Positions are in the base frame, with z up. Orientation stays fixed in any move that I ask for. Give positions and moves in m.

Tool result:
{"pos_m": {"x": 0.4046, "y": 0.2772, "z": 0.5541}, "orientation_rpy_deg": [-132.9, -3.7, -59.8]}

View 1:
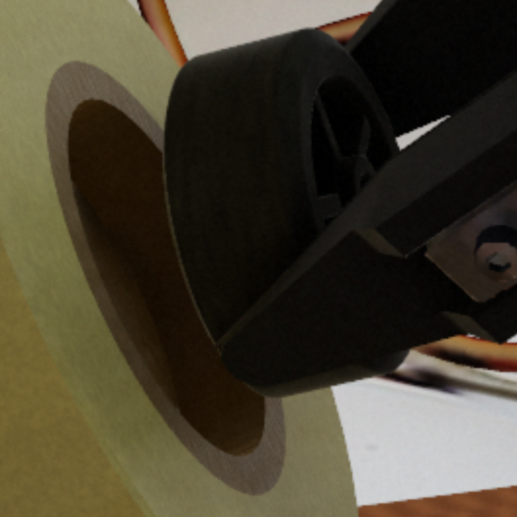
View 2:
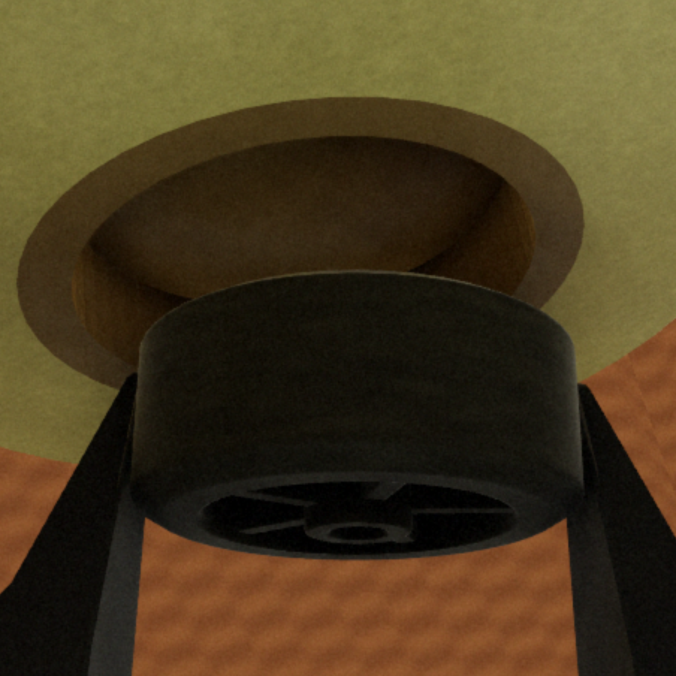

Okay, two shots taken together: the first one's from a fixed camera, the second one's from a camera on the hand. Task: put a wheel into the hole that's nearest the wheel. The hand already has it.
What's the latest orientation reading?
[-132.9, -3.7, -59.8]
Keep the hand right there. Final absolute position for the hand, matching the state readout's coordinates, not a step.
{"x": 0.4046, "y": 0.2772, "z": 0.5541}
